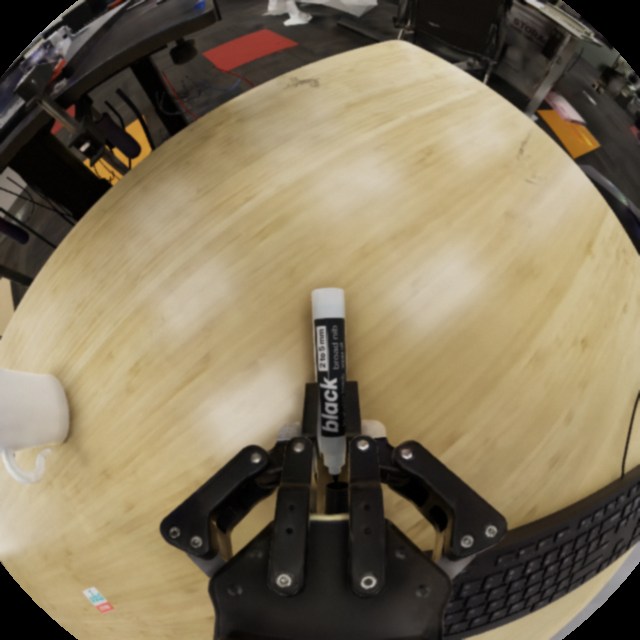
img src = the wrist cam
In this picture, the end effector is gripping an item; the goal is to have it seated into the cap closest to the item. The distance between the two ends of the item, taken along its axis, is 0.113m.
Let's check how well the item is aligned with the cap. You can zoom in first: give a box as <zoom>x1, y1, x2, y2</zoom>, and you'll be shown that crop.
<zoom>300, 410, 400, 510</zoom>
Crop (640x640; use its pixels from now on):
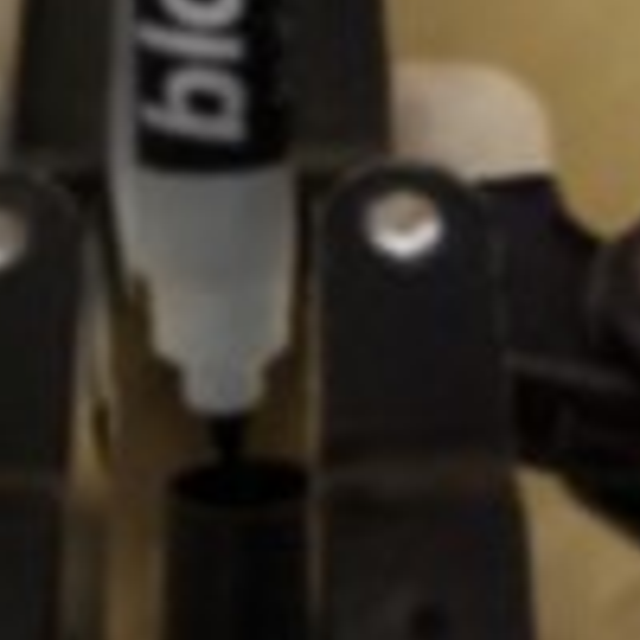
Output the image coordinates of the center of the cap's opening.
[243, 484]
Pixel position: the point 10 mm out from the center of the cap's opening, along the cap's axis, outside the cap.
[242, 387]
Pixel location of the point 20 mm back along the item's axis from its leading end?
[220, 273]
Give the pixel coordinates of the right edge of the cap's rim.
[315, 481]
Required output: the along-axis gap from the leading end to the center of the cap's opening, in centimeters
0.15 cm
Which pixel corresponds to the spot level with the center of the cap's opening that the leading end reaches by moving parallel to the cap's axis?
[226, 478]
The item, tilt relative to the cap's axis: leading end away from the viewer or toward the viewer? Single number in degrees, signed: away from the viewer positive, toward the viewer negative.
+5
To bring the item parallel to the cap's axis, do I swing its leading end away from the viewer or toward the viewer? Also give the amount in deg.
Toward, 5 degrees
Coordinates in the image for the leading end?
[226, 464]
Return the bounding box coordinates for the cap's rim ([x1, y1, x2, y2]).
[172, 458, 315, 512]
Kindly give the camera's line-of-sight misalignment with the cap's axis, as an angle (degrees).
67 degrees
